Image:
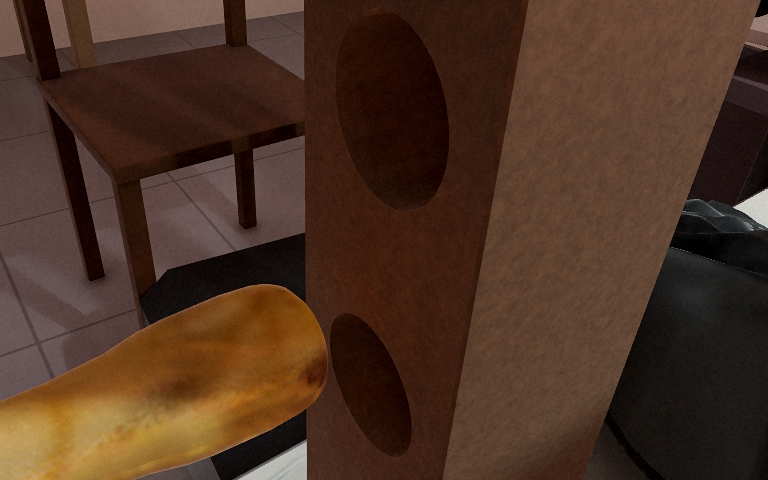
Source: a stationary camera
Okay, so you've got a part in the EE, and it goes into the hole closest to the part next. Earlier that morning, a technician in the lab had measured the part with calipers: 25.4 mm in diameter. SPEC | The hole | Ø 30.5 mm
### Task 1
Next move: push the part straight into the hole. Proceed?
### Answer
No. Swing the part's rear end 2° toward the top of the picture and 4° to the far side, pivoting on its leading end. Shift the part 1.34 cm toward the bottom of the picture and 0.63 cm to the far side. Then slide it straight in.
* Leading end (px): (310, 333)
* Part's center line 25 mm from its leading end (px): (185, 387)
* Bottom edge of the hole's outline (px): (396, 457)
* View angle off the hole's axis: 67°
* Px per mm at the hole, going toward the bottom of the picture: 5.0
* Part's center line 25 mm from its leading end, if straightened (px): (181, 383)
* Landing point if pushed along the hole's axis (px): (353, 316)
